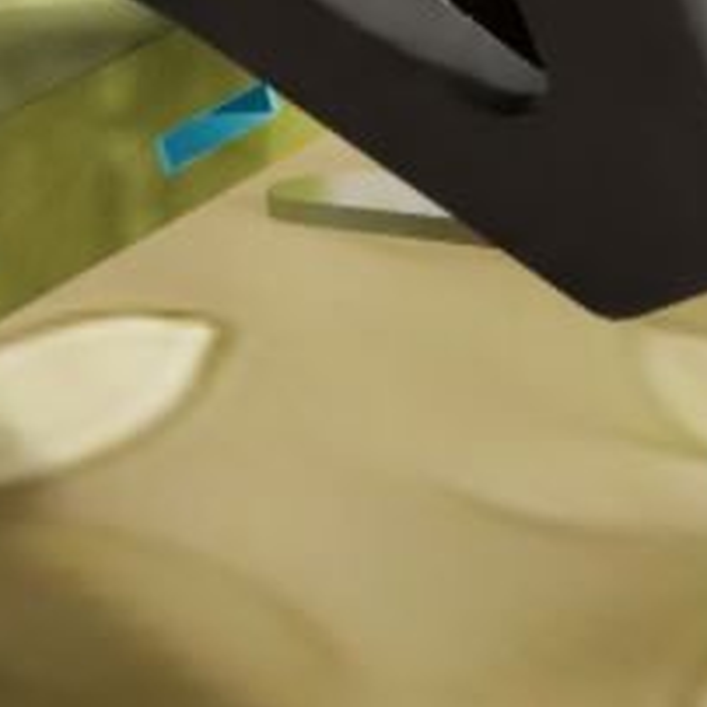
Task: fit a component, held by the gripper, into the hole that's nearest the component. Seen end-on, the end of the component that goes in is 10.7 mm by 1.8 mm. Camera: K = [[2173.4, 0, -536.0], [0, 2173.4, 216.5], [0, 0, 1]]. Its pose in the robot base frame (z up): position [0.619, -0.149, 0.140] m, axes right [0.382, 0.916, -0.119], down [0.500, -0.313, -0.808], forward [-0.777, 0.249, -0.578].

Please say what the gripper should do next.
Tilt the component's back end 4 deg toward the top of the picture, pivoting on its leading end. Turn it 12 deg anticlockwise, as seen from its back end. Shift the component 5 mm toward the top of the picture and 2 mm toward the viewer. Then push it straight in.
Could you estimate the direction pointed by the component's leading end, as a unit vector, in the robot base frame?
[-0.91, -0.19, -0.37]
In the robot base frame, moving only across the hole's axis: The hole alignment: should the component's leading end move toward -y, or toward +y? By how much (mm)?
0 mm
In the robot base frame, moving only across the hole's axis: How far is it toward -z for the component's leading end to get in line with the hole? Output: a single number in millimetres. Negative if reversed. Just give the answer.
-5
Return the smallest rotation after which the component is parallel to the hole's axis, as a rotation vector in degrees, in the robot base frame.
[1, -4, 0]
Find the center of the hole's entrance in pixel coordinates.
(218, 125)
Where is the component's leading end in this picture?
(284, 191)
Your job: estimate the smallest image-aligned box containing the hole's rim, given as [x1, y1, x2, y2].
[161, 81, 273, 170]
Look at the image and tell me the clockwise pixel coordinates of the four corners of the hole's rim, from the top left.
(161, 138), (264, 81), (273, 112), (171, 170)
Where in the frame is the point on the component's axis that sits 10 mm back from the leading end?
(397, 203)
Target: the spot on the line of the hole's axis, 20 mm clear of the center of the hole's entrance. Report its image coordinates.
(436, 122)
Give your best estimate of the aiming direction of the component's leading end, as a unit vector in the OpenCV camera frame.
[-0.47, -0.10, 0.88]
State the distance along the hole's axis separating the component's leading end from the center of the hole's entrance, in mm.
5
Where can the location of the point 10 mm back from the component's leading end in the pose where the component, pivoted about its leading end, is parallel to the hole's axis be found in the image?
(394, 194)
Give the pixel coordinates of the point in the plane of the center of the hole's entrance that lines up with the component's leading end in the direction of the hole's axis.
(232, 190)
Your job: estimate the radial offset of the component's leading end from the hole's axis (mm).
5
